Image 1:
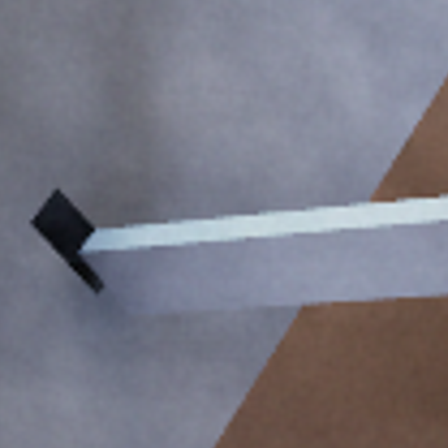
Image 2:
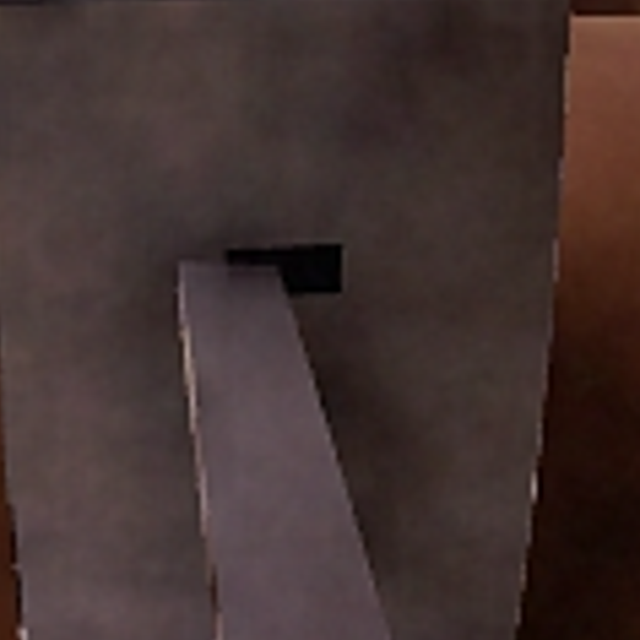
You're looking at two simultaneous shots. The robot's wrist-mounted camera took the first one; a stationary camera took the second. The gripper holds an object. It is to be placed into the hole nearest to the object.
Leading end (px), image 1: [113, 273]
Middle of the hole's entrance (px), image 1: [77, 241]
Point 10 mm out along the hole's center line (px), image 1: [176, 230]
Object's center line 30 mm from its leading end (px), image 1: [427, 247]
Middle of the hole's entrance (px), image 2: [284, 271]
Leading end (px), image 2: [227, 278]
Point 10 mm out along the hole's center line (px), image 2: [304, 338]
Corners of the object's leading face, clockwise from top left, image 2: [178, 262], [277, 264], [275, 294], [178, 293]
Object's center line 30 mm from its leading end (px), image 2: [279, 534]
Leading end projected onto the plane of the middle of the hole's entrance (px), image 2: [227, 277]
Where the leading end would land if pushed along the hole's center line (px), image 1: [111, 273]
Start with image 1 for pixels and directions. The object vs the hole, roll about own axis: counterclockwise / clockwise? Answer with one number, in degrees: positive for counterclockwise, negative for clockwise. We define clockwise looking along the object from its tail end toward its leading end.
-3.0
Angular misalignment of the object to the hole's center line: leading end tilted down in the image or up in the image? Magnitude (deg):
Up, 0.6°
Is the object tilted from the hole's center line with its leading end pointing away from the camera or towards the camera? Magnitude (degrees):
Away, 0.8°
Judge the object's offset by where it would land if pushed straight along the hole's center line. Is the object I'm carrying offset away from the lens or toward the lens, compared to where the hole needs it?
It's offset away from the lens.
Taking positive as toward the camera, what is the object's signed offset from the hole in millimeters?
-2.6 mm
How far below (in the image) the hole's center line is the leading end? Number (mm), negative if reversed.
+2.3
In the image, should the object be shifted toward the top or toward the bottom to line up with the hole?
Toward the top
